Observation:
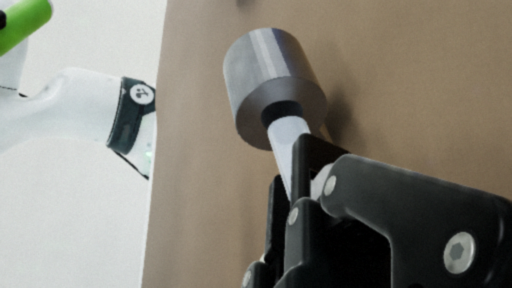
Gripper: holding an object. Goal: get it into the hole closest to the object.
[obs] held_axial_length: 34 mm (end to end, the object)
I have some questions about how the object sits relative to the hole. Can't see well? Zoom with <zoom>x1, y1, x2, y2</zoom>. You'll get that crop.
<zoom>230, 60, 340, 170</zoom>
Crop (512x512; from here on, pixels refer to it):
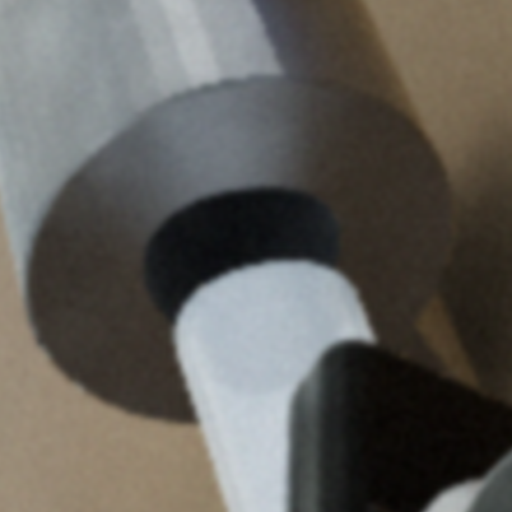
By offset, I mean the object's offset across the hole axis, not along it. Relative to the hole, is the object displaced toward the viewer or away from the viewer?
Toward the viewer
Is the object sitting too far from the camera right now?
No
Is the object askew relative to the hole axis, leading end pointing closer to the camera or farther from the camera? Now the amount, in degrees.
1 degree farther
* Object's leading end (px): (266, 331)
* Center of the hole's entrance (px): (242, 265)
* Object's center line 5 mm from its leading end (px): (280, 370)
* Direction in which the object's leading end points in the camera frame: [-0.17, -0.65, 0.74]
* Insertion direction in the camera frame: [-0.18, -0.67, 0.72]
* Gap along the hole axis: 12.5 mm
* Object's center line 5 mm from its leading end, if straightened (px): (280, 371)
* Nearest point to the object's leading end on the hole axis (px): (274, 357)
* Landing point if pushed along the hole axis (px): (234, 239)
